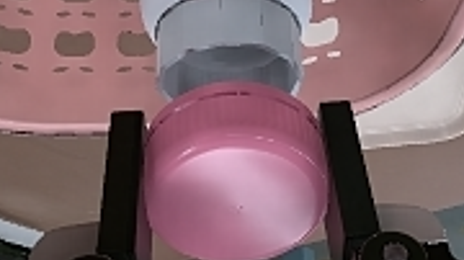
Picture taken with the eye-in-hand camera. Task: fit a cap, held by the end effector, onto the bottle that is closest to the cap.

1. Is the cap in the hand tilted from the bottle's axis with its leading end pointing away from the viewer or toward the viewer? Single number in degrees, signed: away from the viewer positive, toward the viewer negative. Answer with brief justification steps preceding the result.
If it were straight, the cap would be seen about 65° from end-on
It's seen about 42° from end-on
Its back end leans 65 - 42 = 23° toward the viewer, so its leading end points away from the viewer
=> 23
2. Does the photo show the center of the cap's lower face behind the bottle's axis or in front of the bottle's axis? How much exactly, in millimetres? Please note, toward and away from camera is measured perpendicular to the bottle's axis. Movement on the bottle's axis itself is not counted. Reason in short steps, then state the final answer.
Leading end at (234, 153), bottle at (230, 84)
Gap along the axis ≈ 18.2 mm
Pushed straight on, it lands at (231, 83)
Its miss has a component of 0.4 px toward the viewer
Scale that way ≈ 2.2 px/mm
Offset = 0.4 / 2.2 = 0.2 mm
=> In front, 0.2 mm
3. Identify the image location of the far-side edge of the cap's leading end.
(237, 215)
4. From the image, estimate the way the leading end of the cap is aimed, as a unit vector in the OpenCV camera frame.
[-0.09, -0.65, 0.75]
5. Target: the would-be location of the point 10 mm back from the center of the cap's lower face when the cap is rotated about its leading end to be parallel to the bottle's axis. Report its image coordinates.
(236, 195)
